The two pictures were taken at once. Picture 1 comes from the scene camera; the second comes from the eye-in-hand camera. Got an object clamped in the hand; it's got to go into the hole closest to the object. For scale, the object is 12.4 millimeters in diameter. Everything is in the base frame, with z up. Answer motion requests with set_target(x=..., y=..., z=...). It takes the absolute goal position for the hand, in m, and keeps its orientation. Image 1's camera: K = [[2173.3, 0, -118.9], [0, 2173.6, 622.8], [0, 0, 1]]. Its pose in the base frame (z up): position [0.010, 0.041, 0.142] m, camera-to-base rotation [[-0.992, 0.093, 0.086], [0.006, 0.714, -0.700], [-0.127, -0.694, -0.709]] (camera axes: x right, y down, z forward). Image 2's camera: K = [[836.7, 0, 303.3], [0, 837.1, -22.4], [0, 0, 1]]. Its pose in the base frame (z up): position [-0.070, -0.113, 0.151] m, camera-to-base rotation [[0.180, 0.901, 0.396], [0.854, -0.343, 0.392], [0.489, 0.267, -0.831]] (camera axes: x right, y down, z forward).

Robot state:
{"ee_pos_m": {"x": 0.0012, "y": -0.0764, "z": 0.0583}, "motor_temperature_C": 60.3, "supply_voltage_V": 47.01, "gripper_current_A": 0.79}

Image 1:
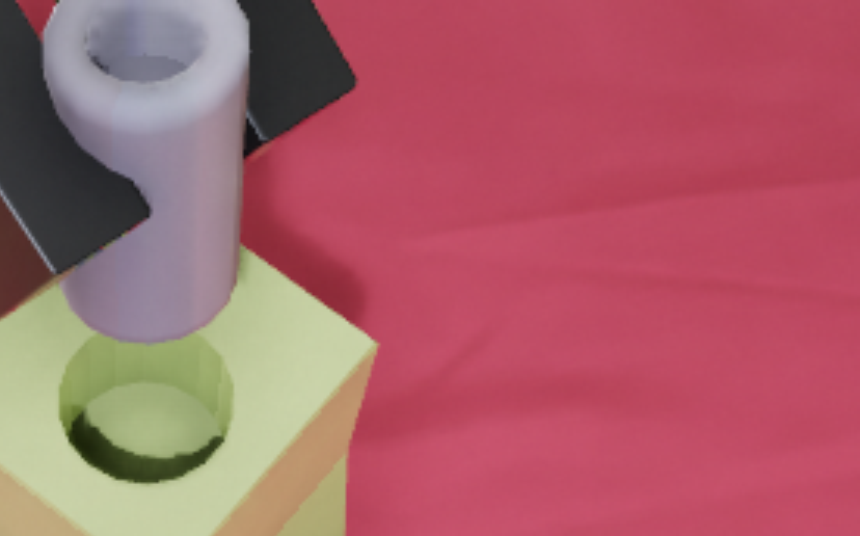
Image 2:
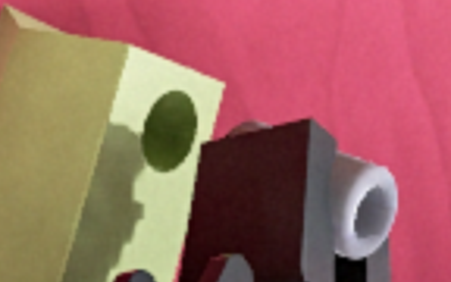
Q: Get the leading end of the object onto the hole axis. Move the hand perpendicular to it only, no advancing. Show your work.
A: Now at {"x": 0.0012, "y": -0.0764, "z": 0.0583}
Move by {"x": 0.0003, "y": 0.0026, "z": -0.0014}
x: 0.0012 + 0.0003 = 0.0015
y: -0.0764 + 0.0026 = -0.0738
z: 0.0583 - 0.0014 = 0.0569
Answer: set_target(x=0.0015, y=-0.0738, z=0.0569)
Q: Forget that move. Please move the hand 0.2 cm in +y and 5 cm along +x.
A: set_target(x=0.0512, y=-0.0744, z=0.0583)
